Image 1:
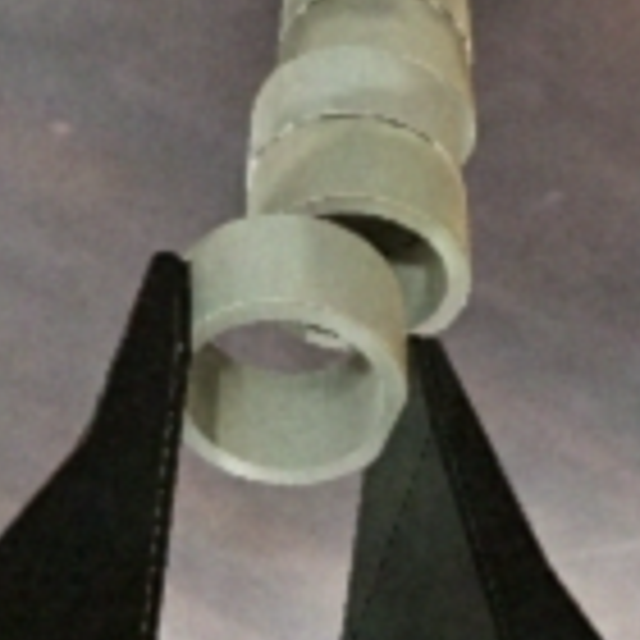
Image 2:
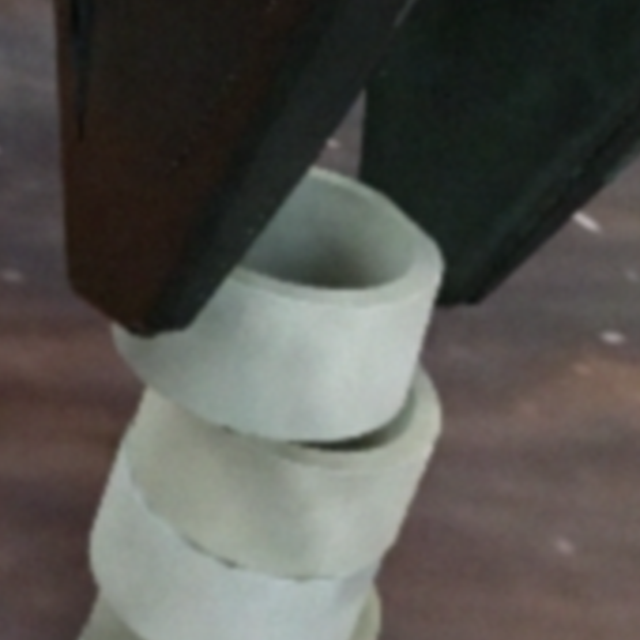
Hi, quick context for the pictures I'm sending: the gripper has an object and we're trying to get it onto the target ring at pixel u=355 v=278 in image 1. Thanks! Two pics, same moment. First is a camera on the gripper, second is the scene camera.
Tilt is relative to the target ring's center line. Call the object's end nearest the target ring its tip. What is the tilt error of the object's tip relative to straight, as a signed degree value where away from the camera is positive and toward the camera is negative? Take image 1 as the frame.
+6°

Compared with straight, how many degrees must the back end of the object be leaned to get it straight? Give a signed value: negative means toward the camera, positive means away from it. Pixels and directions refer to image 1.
+6°

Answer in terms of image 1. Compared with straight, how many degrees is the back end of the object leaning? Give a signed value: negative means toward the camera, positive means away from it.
-6°

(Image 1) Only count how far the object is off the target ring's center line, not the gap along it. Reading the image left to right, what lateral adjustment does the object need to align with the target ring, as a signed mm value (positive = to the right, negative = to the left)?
+6 mm

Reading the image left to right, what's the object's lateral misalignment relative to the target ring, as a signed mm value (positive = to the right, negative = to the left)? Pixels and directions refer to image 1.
-6 mm
